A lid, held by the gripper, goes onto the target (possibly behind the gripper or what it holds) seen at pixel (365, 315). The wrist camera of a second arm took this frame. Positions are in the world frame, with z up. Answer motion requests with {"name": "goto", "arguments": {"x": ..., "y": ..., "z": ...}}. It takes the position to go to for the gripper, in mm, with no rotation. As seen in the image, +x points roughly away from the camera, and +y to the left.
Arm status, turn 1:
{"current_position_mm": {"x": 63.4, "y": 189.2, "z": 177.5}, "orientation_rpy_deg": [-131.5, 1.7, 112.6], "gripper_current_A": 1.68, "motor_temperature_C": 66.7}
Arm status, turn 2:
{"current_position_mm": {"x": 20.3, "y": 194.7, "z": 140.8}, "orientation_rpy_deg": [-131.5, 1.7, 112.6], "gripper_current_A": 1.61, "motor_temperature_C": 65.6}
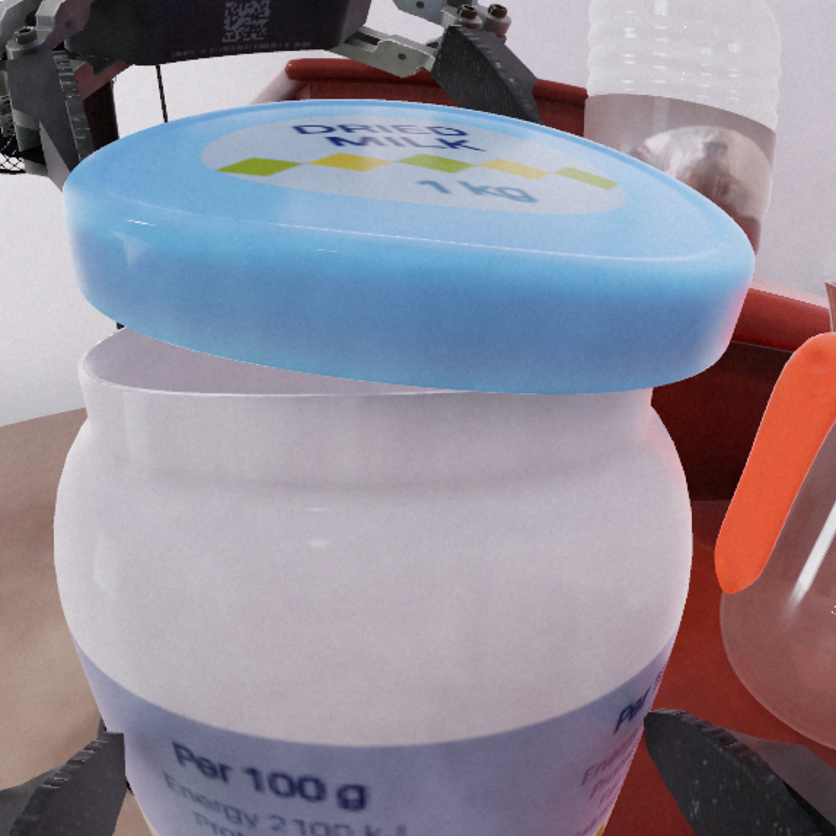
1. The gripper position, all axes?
{"x": 20.3, "y": 194.7, "z": 140.8}

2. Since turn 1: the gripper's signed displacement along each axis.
{"x": -43.1, "y": 5.5, "z": -36.7}

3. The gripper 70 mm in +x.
{"name": "goto", "arguments": {"x": 90.3, "y": 194.7, "z": 140.8}}

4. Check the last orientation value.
[-131.5, 1.7, 112.6]
